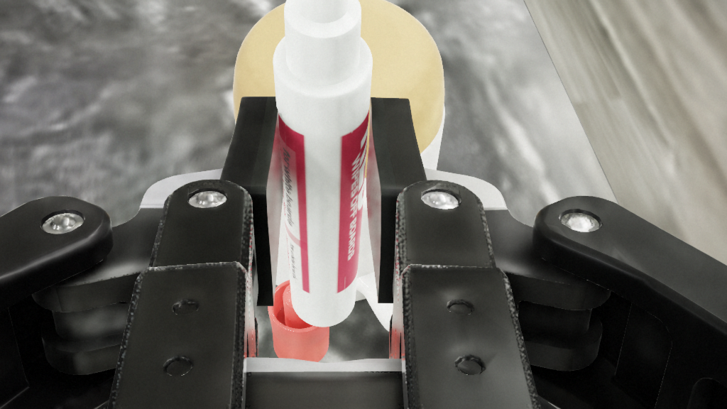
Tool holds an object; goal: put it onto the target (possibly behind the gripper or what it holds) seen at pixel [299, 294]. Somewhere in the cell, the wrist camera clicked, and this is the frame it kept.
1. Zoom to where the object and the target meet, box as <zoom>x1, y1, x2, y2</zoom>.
<zoom>200, 219, 390, 409</zoom>
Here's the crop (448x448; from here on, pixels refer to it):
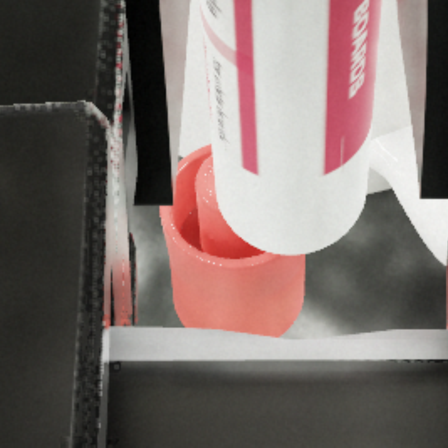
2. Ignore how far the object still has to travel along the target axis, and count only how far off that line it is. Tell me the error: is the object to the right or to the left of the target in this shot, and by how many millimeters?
To the right, 6.5 millimeters
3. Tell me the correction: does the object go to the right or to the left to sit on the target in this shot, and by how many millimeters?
To the left, 6.5 millimeters
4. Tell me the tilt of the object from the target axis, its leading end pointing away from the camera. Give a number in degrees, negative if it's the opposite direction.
7
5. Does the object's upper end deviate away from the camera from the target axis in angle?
no
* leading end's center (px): x=291, y=188
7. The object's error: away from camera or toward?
Toward the camera.
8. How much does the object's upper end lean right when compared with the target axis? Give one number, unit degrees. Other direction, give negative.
-1
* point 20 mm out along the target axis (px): x=232, y=80
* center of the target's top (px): x=235, y=179
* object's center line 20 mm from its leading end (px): x=291, y=103
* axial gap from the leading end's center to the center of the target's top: 12.1 mm
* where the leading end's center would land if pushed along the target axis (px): x=290, y=245
